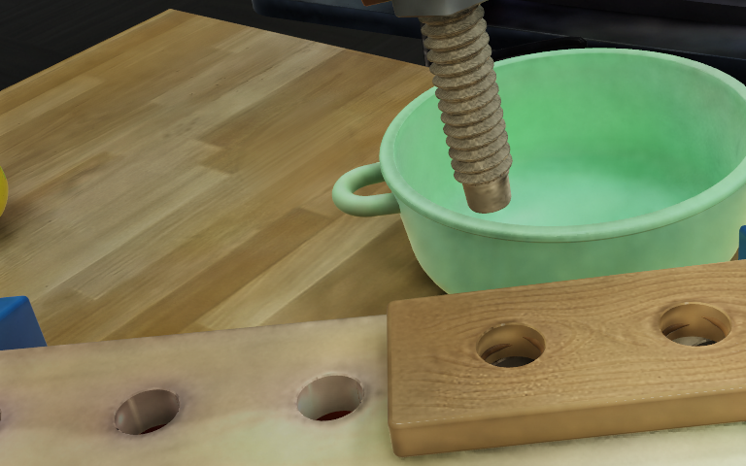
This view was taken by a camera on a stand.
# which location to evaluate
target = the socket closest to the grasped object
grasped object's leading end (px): (490, 203)
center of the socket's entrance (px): (510, 344)
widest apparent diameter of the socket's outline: 67 px
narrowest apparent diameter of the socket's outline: 43 px
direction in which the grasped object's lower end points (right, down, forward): [0.23, 0.84, 0.49]
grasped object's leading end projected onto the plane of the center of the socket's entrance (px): (503, 328)
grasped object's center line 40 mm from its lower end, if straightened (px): (469, 5)

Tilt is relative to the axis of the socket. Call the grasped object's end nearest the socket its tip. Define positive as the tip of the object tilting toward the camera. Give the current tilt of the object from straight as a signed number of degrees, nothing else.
2.0

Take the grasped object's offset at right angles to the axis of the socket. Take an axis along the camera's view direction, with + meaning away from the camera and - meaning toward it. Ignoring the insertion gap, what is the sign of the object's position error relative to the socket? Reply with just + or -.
+

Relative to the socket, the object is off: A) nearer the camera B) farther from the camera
B

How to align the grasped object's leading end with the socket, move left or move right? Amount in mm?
right, 1.1 mm

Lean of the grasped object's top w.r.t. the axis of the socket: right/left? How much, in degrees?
left, 5.0 degrees
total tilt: 5.4 degrees
